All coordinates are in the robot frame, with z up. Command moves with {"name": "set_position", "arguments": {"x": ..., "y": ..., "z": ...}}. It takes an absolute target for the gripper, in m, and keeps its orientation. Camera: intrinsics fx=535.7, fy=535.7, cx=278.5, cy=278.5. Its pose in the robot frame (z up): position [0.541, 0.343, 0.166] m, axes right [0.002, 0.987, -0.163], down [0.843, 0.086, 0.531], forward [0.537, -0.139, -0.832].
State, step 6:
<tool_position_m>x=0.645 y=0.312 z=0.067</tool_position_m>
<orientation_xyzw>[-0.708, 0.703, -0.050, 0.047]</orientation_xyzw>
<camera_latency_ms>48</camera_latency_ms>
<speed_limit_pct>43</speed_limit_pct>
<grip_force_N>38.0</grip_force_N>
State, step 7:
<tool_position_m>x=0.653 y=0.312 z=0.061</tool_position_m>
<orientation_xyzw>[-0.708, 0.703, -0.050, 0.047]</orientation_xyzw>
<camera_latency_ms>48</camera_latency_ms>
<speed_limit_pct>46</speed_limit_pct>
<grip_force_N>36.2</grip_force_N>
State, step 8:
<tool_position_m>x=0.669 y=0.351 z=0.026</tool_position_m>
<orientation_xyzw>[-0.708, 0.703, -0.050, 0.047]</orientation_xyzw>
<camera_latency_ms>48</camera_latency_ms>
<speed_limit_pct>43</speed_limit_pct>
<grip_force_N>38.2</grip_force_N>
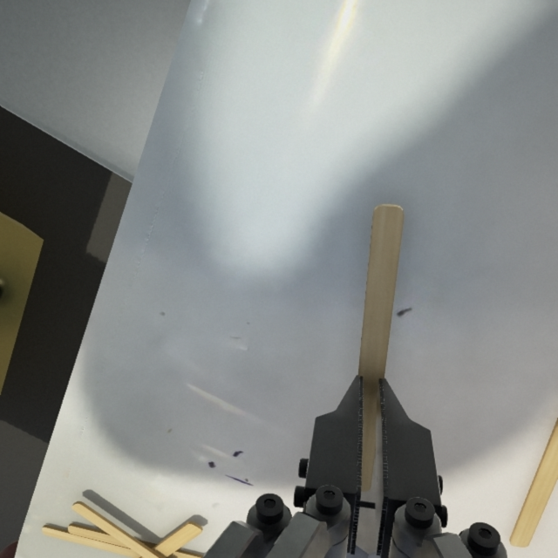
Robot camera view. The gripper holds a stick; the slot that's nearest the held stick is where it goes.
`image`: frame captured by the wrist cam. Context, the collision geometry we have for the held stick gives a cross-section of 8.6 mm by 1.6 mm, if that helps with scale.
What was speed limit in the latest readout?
43%
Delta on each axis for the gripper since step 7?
x=0.016 y=0.039 z=-0.035
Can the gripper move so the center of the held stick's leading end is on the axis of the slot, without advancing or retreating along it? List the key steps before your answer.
Now at x=0.669 y=0.351 z=0.026
Move by x=0.000 y=0.005 z=0.001
x: 0.669 + 0.000 = 0.669
y: 0.351 + 0.005 = 0.356
z: 0.026 + 0.001 = 0.027
Answer: {"name": "set_position", "arguments": {"x": 0.669, "y": 0.356, "z": 0.027}}
